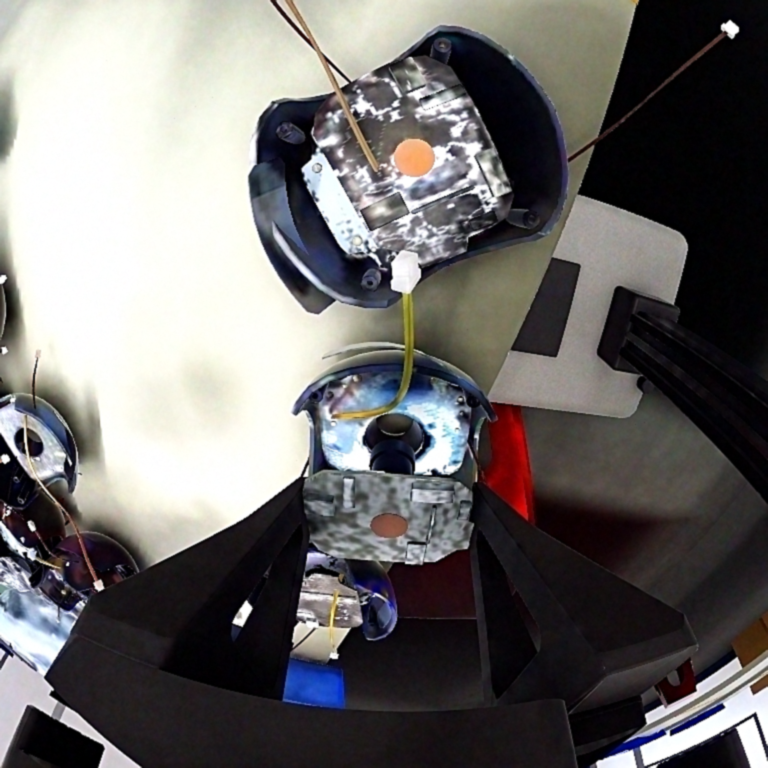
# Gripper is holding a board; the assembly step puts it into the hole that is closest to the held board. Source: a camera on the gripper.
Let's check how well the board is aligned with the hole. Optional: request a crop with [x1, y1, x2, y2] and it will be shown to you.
[260, 360, 510, 610]
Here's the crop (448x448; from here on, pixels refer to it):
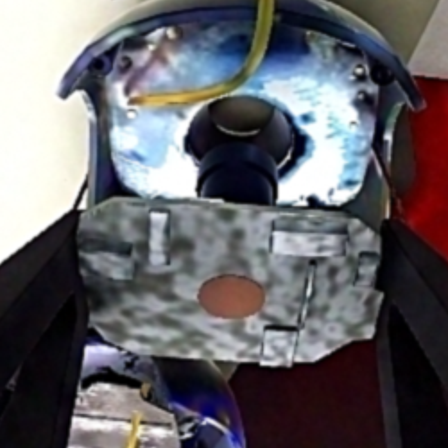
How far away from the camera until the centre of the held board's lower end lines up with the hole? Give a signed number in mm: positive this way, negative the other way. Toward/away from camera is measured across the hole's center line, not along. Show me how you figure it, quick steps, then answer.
Leading end at (238, 172), hole at (239, 140)
Gap along the axis ≈ 16.2 mm
Pushed straight in, it lands at (240, 127)
Its miss has a component of 13.0 px closer to the camera
Scale that way ≈ 3.69 px/mm
Offset = 13.0 / 3.69 = 3.5 mm
Answer: 3.5
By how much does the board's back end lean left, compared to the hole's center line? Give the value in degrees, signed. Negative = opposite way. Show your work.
Leading end at (238, 172)
30 mm back along its center line: (232, 282)
If it were straight, that would be at (232, 280)
The difference has a component of 0.1 px right
At about 6.0 px/mm, that's 0.1 / 6.0 = 0.0 mm
Its back end leans asin(0.0 / 30) = 0° that way
Answer: 0
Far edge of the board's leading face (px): (236, 202)
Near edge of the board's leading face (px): (239, 140)
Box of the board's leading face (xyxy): [198, 140, 278, 202]
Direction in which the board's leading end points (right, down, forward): [0.05, -0.46, 0.88]
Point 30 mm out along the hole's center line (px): (235, 231)
